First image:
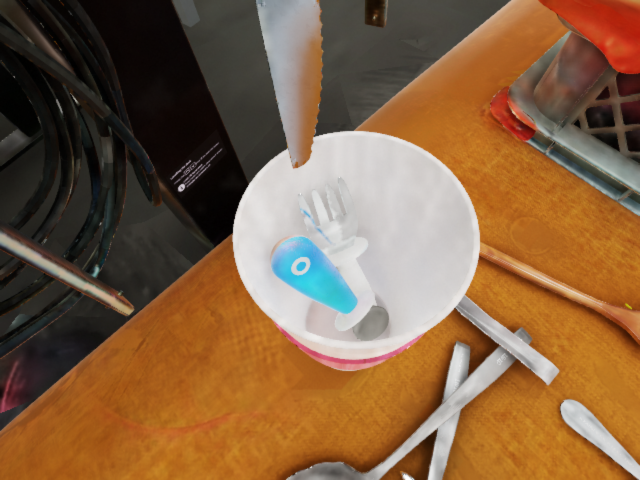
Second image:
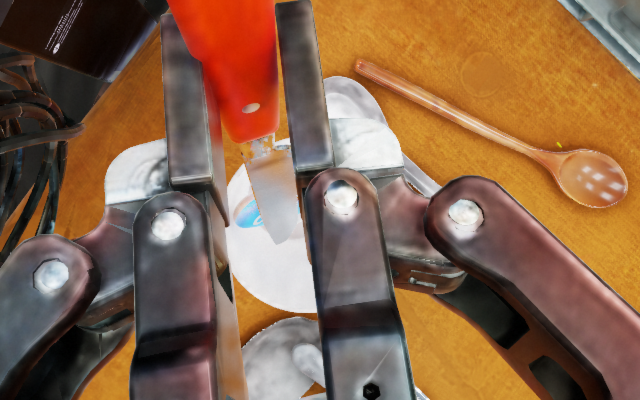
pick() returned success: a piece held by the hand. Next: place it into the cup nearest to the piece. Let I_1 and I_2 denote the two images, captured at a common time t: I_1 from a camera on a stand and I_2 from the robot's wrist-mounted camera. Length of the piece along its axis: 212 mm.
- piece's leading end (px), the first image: [300, 167]
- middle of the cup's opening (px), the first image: [353, 223]
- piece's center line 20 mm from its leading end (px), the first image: [289, 93]
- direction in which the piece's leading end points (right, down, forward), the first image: [0.09, 0.76, 0.65]
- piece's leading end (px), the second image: [280, 243]
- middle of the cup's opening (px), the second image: [308, 225]
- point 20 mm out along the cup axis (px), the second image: [312, 231]
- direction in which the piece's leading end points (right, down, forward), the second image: [0.00, 0.29, 0.96]
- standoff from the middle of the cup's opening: 0.0348 m
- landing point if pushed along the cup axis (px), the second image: [278, 231]
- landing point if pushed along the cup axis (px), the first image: [311, 226]
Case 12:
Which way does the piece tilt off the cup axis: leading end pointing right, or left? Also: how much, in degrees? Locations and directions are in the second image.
4° right
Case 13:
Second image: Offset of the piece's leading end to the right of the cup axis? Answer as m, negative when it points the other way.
-0.0151
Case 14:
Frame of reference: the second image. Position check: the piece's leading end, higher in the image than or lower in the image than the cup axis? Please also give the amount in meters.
0.0026 m lower
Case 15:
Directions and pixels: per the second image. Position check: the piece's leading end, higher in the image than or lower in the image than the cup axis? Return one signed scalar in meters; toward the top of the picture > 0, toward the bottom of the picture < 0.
-0.0026
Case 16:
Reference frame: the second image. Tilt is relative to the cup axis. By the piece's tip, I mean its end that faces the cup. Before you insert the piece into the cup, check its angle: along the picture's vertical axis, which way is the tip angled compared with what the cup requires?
Down
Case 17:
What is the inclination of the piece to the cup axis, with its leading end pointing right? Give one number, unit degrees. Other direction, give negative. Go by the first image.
0
